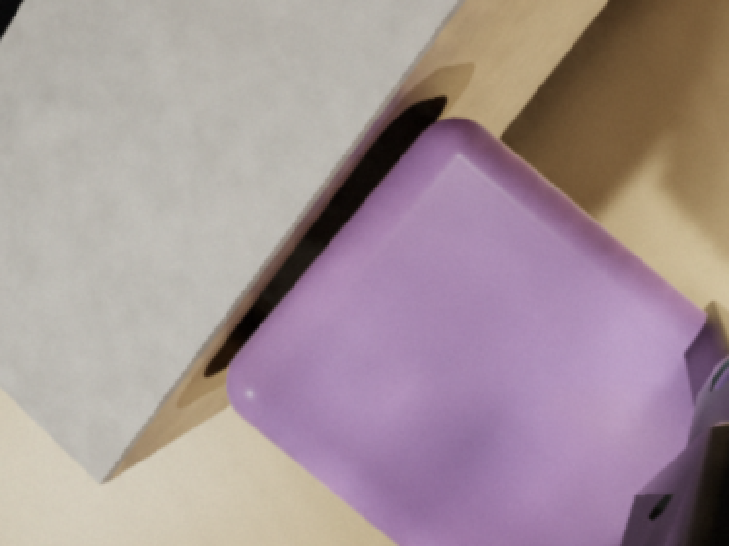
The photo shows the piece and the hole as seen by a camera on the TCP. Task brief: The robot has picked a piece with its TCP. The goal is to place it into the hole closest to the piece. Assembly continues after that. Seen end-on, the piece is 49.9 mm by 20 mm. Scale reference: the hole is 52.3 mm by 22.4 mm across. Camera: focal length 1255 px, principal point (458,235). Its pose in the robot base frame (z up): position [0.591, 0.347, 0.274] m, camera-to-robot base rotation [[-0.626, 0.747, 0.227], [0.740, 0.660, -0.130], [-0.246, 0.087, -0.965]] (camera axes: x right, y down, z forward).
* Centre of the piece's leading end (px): (331,242)
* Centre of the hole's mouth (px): (325,239)
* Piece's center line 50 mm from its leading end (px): (613,477)
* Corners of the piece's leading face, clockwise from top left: (441,107), (437,118), (229,366), (213,380)
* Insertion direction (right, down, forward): [-0.74, -0.66, 0.13]
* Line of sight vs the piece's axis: 88°
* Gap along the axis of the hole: 0.003 m
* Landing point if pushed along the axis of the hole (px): (315,229)
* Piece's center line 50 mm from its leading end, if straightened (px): (610,496)
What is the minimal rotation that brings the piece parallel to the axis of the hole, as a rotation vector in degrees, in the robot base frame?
[10, 0, 0]
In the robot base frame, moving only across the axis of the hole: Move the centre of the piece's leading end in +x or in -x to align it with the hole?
+x
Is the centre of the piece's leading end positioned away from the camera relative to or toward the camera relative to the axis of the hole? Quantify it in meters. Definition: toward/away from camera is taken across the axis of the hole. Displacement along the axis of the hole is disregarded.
Toward, 0.009 m
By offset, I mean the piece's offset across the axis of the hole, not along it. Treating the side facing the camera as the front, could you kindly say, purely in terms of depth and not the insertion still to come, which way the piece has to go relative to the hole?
Toward the back
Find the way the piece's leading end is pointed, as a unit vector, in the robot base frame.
[-0.01, -0.99, 0.17]
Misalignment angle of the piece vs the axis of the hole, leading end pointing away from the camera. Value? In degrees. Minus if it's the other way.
-10
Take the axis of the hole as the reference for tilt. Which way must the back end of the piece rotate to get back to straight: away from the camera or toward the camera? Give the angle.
Toward the camera, 10°
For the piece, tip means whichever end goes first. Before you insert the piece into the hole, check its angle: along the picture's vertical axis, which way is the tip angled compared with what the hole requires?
Down
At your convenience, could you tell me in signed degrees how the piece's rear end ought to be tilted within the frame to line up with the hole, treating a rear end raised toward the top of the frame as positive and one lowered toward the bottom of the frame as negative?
-3°
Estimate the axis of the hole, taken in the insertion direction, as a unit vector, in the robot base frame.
[0.00, -1.00, 0.00]
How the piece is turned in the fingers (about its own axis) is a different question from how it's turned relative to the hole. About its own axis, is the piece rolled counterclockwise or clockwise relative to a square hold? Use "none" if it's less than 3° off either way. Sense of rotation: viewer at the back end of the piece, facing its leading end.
Clockwise
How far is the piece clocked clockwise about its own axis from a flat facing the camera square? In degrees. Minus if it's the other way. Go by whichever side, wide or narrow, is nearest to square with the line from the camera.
-2
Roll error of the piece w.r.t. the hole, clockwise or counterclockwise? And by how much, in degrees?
Clockwise, 22°
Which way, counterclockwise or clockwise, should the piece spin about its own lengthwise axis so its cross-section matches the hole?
Counterclockwise
